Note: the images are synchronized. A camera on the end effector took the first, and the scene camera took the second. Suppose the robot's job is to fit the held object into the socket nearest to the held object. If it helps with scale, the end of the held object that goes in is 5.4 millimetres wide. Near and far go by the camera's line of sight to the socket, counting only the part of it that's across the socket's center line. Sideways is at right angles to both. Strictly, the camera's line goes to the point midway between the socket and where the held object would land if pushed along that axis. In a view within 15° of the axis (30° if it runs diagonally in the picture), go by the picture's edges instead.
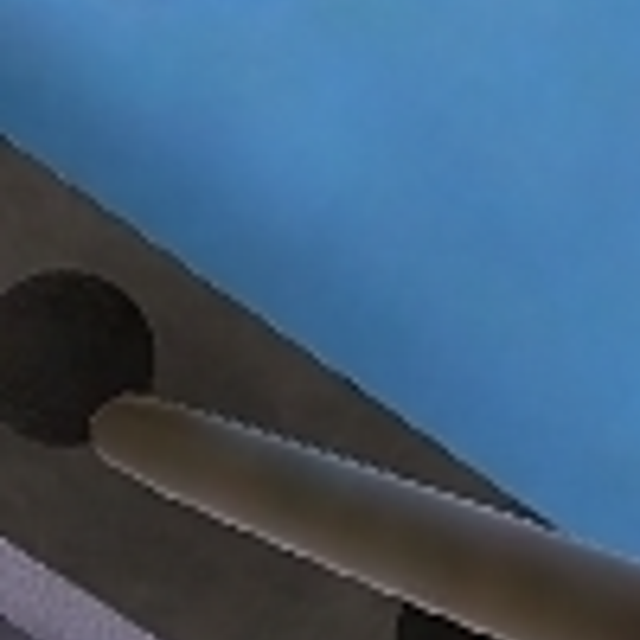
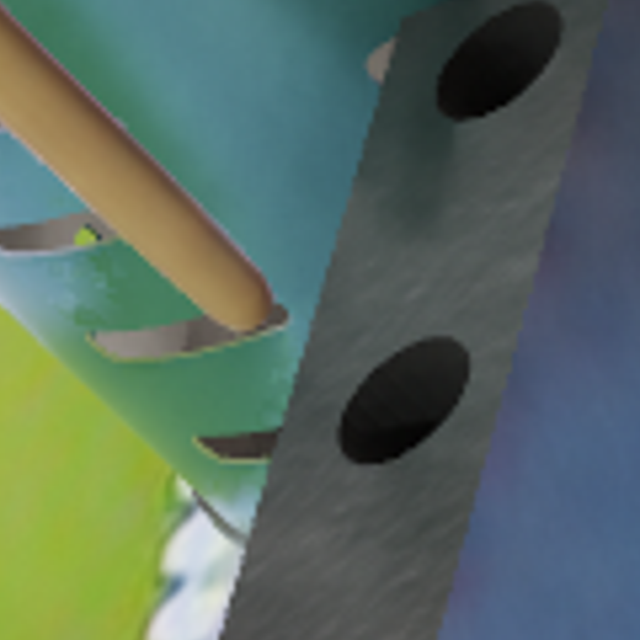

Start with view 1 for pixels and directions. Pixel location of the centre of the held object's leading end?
[118, 427]
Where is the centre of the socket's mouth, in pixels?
[66, 358]
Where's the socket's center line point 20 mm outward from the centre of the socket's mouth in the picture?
[189, 386]
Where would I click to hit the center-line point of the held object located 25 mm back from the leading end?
[259, 480]
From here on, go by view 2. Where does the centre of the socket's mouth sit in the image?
[403, 400]
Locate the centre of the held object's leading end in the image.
[260, 317]
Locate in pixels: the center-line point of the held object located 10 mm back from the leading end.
[161, 219]
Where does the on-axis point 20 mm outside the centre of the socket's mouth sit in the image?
[218, 207]
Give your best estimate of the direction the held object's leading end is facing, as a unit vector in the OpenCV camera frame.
[0.66, 0.60, 0.44]
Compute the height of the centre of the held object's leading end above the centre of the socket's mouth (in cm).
1.1
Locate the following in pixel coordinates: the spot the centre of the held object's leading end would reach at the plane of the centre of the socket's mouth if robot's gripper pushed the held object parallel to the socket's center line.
[363, 424]
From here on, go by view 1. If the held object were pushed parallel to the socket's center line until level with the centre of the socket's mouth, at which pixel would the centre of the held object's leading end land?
[51, 410]
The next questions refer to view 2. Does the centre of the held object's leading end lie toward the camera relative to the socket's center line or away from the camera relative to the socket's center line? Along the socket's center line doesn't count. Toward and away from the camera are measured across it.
Away
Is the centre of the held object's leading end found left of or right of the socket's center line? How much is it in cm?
0.3 cm left
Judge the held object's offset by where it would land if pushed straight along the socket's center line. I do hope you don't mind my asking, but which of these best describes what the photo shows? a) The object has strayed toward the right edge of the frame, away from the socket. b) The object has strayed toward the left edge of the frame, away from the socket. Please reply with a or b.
b
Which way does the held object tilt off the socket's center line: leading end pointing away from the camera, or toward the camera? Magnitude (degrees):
3 degrees toward
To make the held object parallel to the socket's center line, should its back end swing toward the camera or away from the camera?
Toward
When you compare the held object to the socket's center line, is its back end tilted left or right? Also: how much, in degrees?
1 degree left
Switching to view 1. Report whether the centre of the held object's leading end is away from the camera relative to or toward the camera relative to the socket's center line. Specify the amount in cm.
0.0 cm
